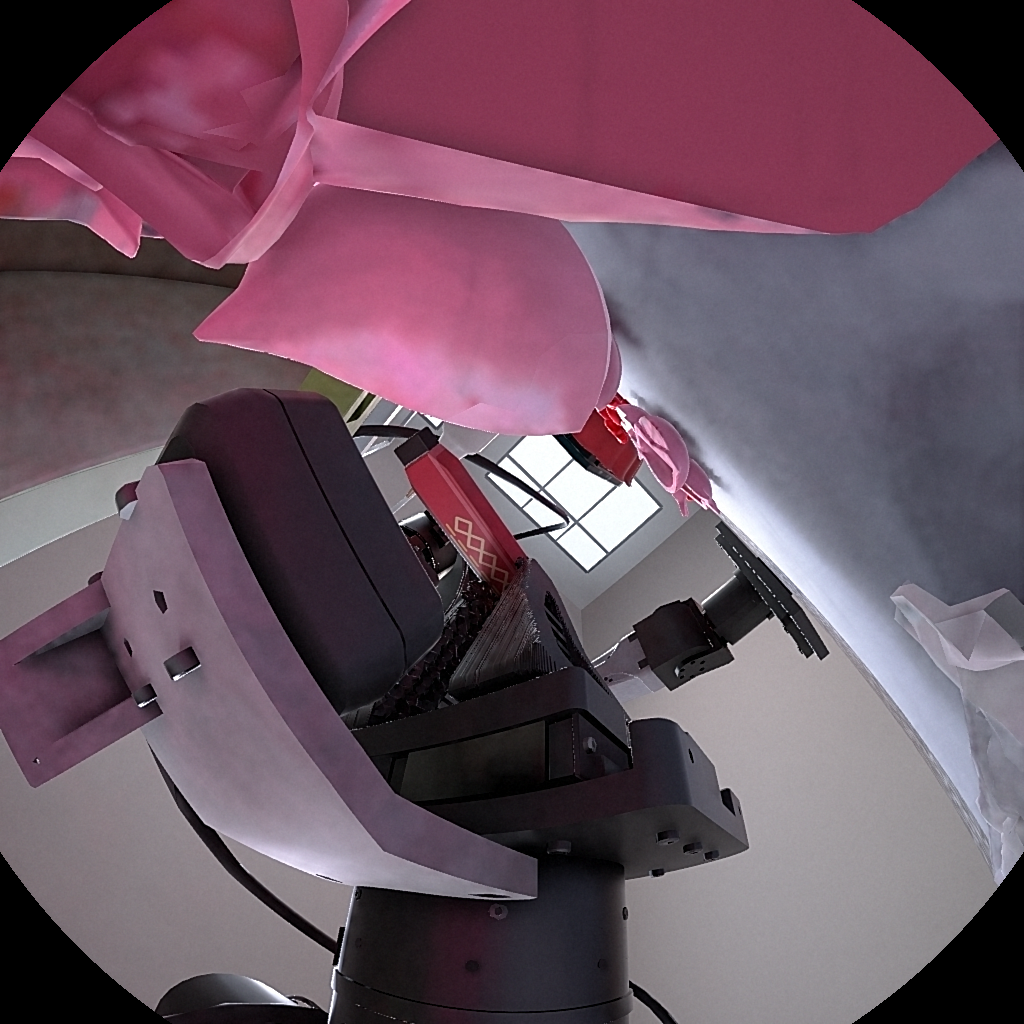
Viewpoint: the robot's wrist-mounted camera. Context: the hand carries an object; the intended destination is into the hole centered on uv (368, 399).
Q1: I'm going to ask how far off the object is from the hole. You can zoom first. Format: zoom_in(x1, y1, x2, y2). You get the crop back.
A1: zoom_in(220, 300, 560, 640)
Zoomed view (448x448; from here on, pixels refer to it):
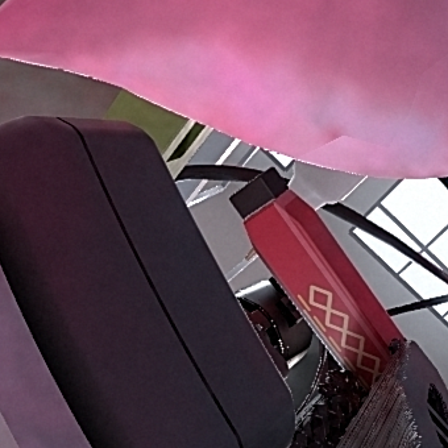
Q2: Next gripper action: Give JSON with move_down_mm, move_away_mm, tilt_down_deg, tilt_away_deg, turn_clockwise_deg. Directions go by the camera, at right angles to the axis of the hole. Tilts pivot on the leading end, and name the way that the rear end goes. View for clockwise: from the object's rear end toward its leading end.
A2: {"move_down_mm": -0.1, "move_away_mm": -12.3, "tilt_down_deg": -12, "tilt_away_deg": -7, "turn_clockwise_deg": 20}
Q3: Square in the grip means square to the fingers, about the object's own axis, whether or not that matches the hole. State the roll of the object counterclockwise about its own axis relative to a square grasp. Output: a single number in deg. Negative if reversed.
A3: 15.0
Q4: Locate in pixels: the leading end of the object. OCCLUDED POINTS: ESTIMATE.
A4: (249, 181)
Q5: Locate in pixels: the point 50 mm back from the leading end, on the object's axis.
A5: (361, 336)
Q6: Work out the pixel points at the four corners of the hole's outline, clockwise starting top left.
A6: (212, 100), (227, 98), (181, 157), (164, 163)
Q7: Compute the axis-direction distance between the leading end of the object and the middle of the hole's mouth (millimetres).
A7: 16 mm
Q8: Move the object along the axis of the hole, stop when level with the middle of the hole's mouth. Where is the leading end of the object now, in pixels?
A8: (204, 139)
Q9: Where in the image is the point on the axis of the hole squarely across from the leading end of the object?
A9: (245, 176)
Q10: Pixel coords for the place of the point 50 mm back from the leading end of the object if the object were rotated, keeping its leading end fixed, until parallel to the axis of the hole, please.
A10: (395, 315)
